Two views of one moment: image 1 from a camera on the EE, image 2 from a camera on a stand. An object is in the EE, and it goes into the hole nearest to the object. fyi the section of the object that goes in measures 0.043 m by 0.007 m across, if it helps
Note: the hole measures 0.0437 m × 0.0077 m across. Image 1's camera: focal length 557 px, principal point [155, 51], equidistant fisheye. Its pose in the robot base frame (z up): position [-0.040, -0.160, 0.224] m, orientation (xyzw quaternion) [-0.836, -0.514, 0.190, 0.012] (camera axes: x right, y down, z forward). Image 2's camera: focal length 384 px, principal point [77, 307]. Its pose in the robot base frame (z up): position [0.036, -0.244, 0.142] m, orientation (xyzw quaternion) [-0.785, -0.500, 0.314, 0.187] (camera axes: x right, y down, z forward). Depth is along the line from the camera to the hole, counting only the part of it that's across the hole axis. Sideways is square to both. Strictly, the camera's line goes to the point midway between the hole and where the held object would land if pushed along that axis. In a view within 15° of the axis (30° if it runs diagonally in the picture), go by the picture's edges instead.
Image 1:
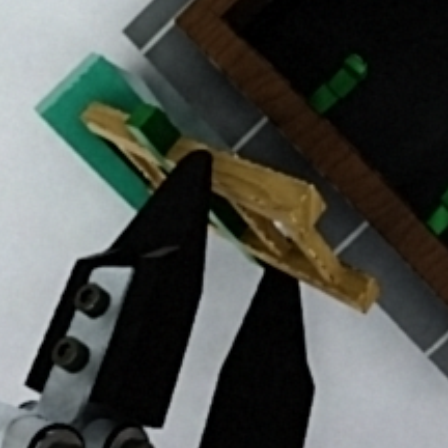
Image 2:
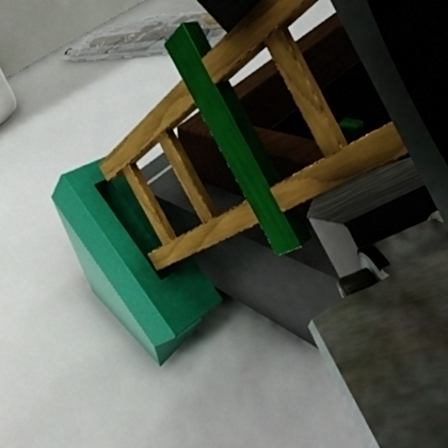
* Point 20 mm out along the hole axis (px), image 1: [151, 168]
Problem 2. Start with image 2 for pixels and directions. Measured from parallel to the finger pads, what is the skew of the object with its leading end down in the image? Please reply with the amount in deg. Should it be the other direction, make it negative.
0
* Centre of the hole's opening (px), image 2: [134, 227]
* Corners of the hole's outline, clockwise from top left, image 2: [93, 184], [108, 177], [175, 271], [161, 280]
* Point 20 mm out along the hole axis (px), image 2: [161, 197]
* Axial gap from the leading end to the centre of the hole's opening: 5 mm
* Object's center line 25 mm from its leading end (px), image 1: [168, 174]
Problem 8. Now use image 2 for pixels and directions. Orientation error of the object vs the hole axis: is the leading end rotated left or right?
Left
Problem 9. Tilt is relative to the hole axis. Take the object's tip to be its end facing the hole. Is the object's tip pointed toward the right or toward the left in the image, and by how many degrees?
Toward the left, 10°
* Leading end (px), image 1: [126, 153]
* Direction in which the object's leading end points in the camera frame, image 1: [-0.52, -0.09, 0.85]
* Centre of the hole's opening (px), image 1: [130, 152]
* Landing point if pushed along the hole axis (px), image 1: [122, 149]
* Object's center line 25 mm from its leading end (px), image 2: [183, 180]
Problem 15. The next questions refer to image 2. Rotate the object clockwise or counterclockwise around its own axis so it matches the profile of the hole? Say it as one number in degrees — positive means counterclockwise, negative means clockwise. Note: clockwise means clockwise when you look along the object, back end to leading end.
0
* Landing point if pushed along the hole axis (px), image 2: [127, 222]
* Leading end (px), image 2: [133, 215]
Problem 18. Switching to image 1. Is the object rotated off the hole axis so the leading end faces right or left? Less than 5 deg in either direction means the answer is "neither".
Left
